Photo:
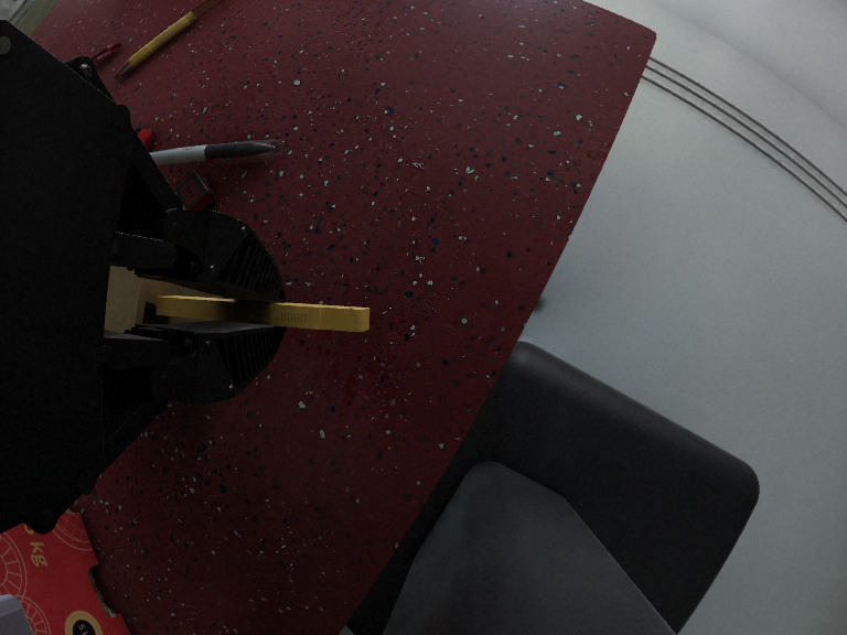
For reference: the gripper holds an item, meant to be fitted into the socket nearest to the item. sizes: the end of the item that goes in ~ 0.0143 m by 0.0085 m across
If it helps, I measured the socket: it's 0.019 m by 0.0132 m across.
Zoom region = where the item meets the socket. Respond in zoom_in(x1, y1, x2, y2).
zoom_in(120, 240, 260, 380)
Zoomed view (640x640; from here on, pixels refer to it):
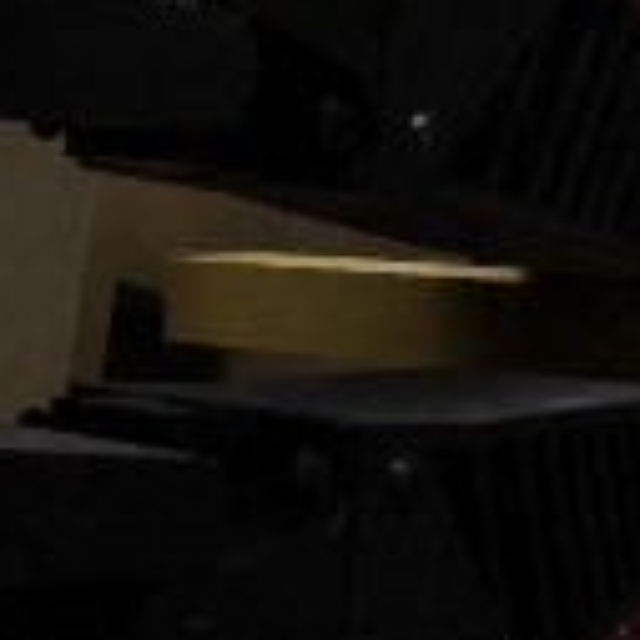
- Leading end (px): (206, 295)
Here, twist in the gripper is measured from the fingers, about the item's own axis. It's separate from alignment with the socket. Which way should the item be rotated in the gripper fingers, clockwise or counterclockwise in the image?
Clockwise
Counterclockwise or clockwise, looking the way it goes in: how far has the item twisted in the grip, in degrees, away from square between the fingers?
counterclockwise, 6 degrees
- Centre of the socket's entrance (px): (165, 359)
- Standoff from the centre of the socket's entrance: 2.8 mm
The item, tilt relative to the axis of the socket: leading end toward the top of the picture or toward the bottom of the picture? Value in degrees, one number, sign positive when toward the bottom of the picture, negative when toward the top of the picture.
-1
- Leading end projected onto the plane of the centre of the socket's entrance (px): (187, 294)
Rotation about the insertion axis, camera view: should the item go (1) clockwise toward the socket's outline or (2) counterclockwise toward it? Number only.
1
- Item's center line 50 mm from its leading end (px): (587, 324)
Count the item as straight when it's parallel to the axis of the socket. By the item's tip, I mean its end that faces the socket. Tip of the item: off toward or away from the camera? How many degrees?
Away, 2°
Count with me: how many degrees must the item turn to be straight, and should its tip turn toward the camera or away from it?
2 degrees, toward the camera.
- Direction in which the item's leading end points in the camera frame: [-0.98, -0.07, 0.17]
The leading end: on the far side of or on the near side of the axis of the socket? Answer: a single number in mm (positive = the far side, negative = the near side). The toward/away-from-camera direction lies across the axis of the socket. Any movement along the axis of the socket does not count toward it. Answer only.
2.9
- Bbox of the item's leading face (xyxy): [160, 252, 250, 340]
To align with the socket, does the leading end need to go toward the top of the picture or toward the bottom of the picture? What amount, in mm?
Down, 6.9 mm
